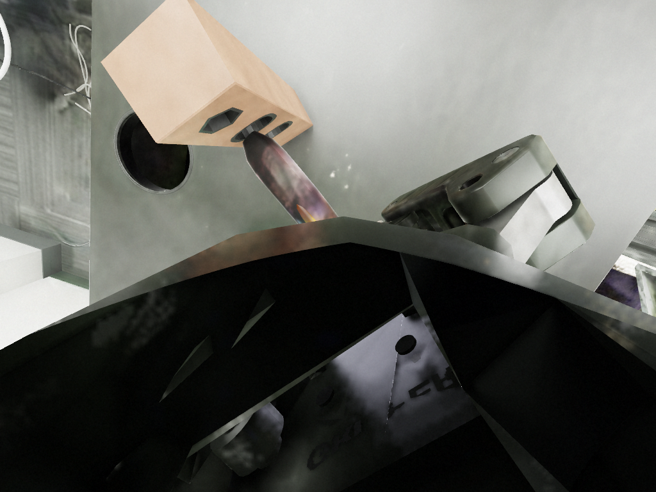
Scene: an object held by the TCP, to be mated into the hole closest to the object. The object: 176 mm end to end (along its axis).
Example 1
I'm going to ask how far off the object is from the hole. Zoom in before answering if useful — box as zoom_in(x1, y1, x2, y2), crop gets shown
zoom_in(150, 80, 350, 280)
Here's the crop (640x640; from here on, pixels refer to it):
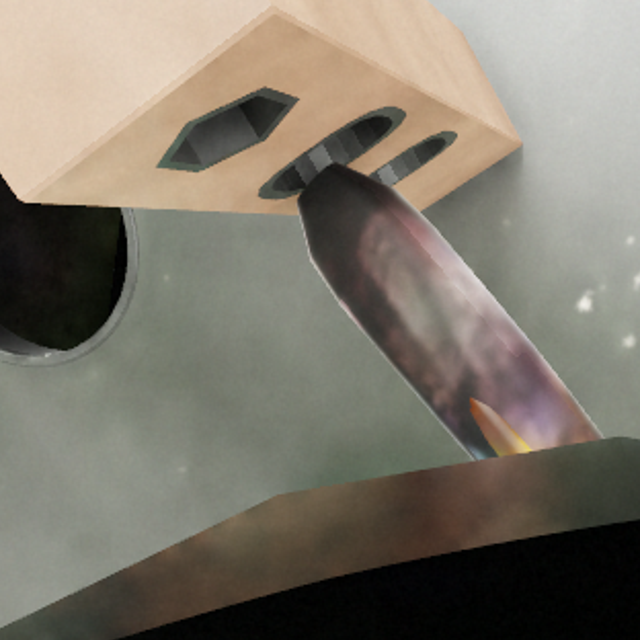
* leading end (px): [320, 184]
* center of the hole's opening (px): [332, 155]
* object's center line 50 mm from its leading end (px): [493, 405]
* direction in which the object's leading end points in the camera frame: [-0.62, -0.79, -0.04]
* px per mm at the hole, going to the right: 5.7
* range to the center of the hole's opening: 17.1 cm
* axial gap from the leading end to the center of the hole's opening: 2.0 mm
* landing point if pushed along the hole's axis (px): [314, 173]
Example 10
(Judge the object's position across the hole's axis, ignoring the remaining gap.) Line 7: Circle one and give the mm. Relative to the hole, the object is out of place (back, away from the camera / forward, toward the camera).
Back, away from the camera, 4.4 mm
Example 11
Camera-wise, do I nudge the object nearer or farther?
nearer
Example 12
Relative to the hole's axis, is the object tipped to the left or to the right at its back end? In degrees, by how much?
right, 7.4°
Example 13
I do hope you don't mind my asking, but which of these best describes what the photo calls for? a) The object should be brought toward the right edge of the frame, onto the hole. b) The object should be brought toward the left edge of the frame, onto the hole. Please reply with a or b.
a
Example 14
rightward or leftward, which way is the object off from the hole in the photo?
leftward
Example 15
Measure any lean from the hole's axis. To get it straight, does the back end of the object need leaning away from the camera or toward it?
Away from the camera
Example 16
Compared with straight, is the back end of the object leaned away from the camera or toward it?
Toward the camera
